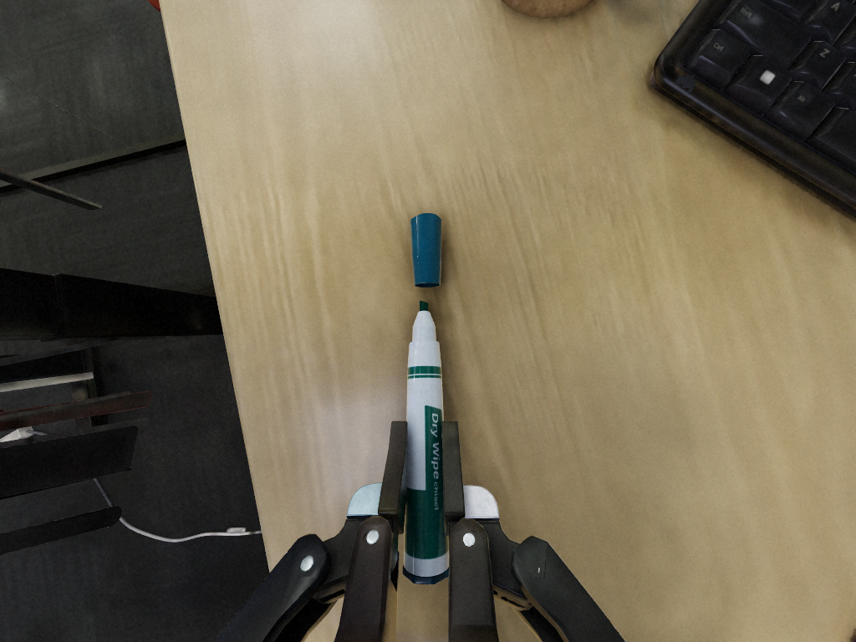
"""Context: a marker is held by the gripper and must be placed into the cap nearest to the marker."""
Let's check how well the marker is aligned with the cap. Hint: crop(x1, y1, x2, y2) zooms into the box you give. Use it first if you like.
crop(370, 250, 470, 350)
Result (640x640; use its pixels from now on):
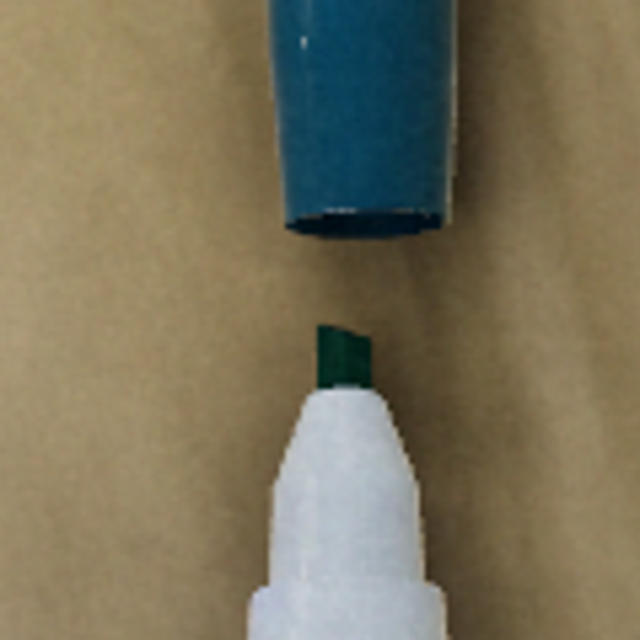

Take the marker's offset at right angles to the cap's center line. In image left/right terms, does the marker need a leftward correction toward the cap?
No

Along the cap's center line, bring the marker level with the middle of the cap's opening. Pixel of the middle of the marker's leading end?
[336, 235]

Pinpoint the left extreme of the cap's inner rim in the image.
[288, 226]

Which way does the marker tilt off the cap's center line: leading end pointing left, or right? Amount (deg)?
1 deg right

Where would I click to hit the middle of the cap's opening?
[367, 224]

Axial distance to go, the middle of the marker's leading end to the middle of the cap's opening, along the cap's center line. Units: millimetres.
7.4 mm

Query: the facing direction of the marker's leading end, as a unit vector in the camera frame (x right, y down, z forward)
[-0.01, -0.95, 0.30]

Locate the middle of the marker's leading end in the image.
[338, 320]

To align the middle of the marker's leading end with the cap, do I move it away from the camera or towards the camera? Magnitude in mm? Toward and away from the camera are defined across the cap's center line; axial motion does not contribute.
Can't tell exactly from this view: probably between 10.0 mm towards and 1.0 mm away. I'd look again from closer, or from another side.

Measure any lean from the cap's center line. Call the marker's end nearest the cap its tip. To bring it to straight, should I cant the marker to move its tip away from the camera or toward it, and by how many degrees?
Tip toward the camera, 15°

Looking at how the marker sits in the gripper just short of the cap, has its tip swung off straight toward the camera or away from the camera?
Its tip has swung 15° away from the camera.

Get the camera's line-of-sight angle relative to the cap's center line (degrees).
80

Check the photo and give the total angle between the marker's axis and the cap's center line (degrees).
15
